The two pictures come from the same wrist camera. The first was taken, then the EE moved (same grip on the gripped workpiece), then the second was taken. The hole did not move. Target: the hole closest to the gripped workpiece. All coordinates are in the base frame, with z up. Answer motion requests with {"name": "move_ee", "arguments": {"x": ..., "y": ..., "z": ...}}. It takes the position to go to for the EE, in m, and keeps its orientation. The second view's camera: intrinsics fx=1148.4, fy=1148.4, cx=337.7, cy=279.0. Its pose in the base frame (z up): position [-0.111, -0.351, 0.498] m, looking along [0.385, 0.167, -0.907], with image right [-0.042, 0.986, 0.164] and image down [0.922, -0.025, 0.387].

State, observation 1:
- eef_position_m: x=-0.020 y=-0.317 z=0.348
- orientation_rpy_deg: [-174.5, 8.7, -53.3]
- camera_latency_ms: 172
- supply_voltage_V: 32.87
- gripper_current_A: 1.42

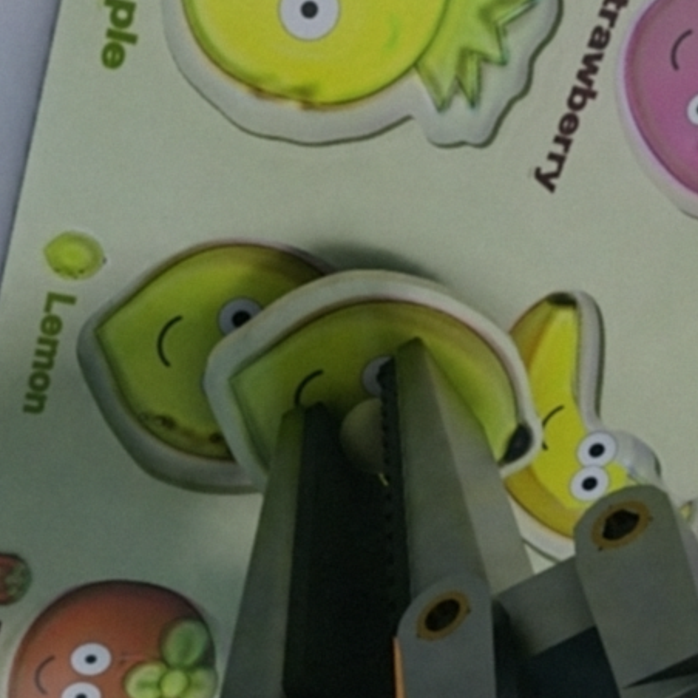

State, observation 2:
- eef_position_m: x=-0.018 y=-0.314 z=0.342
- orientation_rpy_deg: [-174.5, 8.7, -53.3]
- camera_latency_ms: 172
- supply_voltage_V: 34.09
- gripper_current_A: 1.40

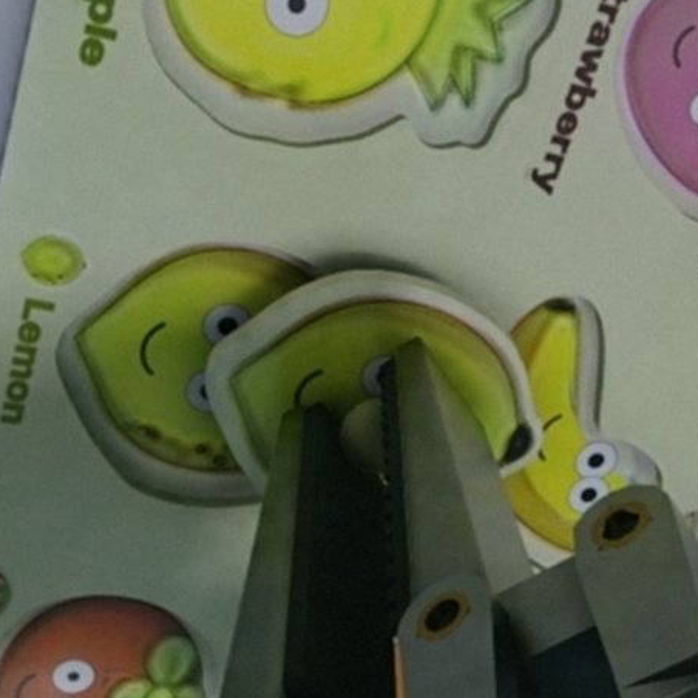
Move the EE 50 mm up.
{"name": "move_ee", "arguments": {"x": -0.018, "y": -0.314, "z": 0.392}}

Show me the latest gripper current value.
1.40 A

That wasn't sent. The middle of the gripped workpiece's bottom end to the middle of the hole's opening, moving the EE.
{"name": "move_ee", "arguments": {"x": -0.018, "y": -0.337, "z": 0.333}}
